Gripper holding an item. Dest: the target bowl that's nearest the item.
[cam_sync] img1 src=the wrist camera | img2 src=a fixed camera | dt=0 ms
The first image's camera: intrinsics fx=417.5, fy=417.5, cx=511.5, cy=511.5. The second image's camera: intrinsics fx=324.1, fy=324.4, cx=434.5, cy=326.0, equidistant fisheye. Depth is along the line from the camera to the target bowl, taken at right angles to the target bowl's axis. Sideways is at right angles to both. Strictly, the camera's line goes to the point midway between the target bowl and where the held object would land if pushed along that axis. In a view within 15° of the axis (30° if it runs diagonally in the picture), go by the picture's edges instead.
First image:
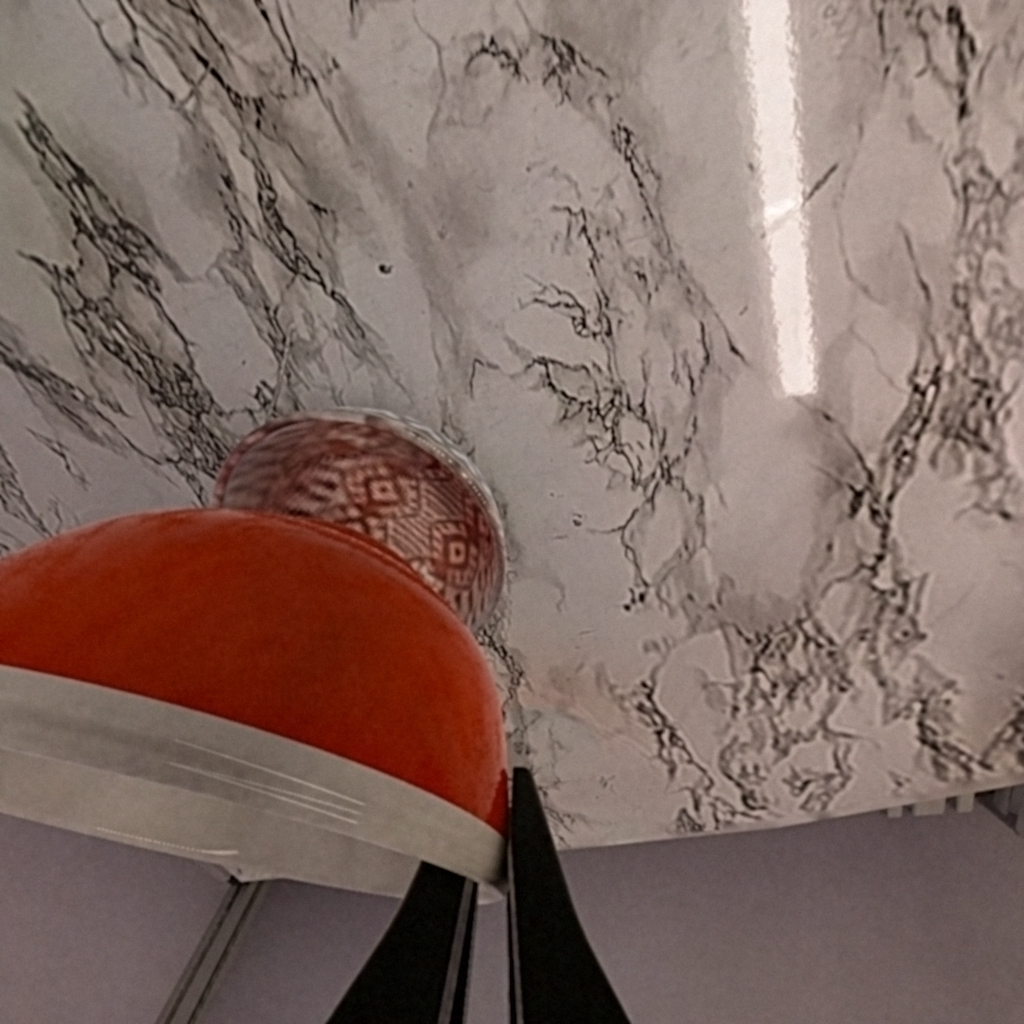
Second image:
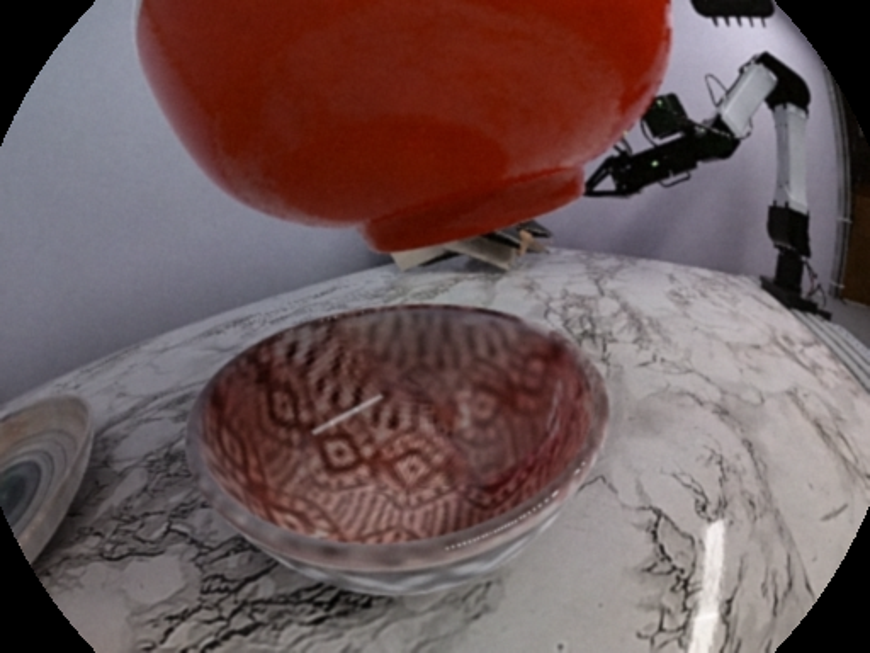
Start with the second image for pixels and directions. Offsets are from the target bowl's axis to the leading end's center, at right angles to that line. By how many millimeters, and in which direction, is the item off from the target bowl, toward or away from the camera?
3.2 mm toward the camera
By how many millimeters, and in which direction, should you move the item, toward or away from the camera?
3.2 mm away from the camera
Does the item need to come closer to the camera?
No.
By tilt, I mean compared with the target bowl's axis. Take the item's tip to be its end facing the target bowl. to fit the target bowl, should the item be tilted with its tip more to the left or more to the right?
left
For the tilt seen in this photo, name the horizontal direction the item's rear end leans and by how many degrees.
Left, 15°
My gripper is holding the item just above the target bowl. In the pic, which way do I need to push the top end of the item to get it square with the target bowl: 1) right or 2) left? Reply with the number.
1
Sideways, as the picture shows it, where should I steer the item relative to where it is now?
Further left
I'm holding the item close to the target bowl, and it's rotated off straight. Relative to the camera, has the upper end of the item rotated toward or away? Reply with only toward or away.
toward
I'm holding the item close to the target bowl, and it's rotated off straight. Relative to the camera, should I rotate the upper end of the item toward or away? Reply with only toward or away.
away
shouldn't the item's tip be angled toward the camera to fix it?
yes
